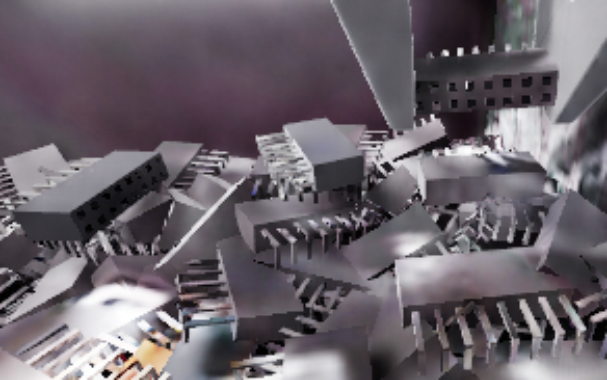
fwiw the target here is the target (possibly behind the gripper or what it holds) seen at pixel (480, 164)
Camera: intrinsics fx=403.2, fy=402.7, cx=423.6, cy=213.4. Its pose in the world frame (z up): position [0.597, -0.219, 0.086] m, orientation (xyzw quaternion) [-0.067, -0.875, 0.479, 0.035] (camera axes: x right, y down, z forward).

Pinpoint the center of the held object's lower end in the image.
(483, 88)
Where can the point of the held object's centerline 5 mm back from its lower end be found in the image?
(481, 56)
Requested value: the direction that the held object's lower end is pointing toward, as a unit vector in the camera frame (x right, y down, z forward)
[0.15, 0.74, 0.65]
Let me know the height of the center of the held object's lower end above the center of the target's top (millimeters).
13 mm
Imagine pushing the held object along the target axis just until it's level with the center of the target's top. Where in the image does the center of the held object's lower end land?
(477, 164)
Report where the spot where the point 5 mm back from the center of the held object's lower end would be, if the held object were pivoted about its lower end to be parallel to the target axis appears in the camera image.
(485, 54)
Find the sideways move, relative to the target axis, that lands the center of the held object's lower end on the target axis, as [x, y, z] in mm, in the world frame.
[-0.5, 0.2, 0.0]
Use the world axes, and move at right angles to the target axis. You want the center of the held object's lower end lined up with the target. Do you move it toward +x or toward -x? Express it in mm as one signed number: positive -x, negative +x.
0
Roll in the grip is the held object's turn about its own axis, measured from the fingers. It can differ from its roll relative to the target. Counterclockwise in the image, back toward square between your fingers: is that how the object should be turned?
Yes
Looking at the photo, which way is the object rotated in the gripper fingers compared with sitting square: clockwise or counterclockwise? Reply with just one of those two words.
clockwise
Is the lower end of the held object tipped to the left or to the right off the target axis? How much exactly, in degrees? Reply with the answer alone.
right, 6.9°
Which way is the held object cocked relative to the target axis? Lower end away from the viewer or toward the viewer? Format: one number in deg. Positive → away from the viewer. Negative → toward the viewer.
+9.8
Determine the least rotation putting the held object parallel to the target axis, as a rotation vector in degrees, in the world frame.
[7, -10, 0]
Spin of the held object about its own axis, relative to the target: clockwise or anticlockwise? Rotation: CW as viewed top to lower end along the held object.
clockwise
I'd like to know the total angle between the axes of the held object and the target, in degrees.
12.0°
